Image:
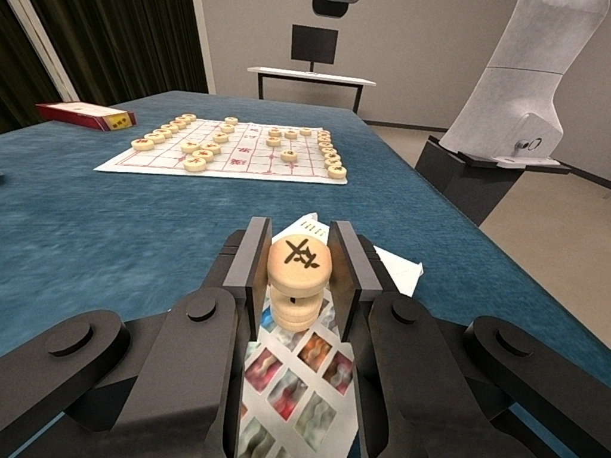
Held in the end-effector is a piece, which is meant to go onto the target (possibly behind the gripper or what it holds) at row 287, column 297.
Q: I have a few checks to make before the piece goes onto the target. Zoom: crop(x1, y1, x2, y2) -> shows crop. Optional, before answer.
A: crop(220, 230, 360, 370)
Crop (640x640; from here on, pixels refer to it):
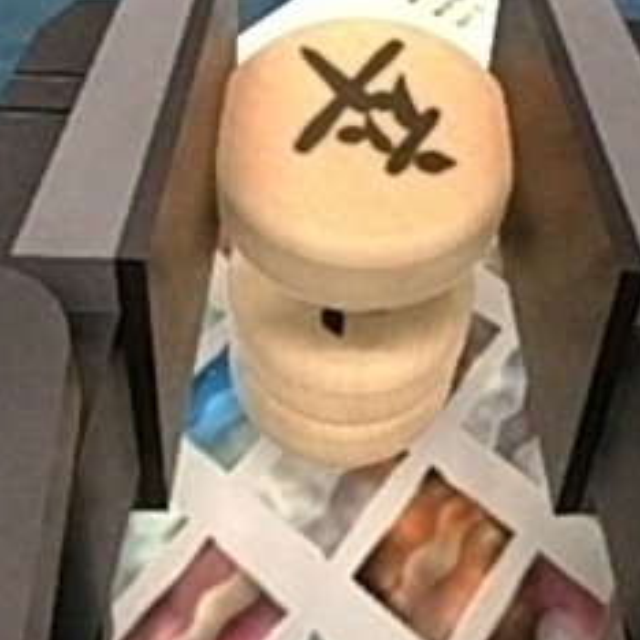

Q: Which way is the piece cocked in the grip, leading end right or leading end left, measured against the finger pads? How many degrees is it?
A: 0°

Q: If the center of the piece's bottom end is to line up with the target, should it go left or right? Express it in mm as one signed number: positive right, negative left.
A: 0.3

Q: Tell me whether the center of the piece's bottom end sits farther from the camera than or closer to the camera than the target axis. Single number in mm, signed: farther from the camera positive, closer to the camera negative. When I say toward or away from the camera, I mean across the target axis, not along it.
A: -2.8

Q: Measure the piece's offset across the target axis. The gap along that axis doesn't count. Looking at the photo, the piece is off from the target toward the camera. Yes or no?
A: Yes

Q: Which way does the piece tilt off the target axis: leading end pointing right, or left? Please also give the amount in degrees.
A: Right, 1°

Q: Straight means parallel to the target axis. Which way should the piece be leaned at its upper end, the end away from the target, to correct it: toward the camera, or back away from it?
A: Back away from it

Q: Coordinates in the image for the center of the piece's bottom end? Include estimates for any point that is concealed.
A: (360, 185)

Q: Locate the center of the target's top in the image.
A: (354, 262)

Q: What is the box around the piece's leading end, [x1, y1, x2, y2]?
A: [215, 77, 501, 318]

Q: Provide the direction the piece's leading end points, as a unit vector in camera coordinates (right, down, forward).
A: [-0.08, 0.72, 0.69]

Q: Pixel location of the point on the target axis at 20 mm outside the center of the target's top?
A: (370, 130)

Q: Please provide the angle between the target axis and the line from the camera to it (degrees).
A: 35°

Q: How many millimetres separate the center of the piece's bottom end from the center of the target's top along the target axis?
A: 15.8 mm

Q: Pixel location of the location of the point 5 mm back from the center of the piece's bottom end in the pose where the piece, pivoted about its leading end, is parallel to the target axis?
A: (364, 147)

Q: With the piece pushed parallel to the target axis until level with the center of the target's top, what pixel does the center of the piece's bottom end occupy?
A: (348, 286)
